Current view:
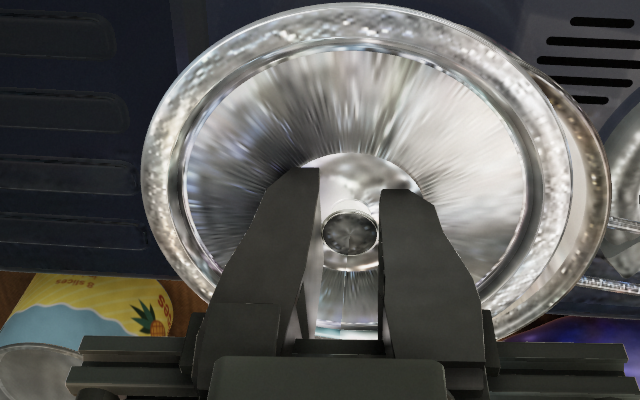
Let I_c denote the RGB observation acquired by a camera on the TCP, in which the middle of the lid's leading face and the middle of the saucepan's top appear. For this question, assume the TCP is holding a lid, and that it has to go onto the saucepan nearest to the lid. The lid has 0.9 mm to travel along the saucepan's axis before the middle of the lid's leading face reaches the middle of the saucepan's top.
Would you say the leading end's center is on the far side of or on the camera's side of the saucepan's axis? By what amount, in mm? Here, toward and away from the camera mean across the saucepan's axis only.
8.2 mm to the camera's side
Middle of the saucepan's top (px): [402, 230]
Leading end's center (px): [351, 207]
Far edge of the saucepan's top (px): [401, 361]
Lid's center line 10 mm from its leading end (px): [349, 233]
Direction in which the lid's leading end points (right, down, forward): [0.07, -0.59, 0.80]
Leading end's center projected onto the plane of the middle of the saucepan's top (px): [351, 204]
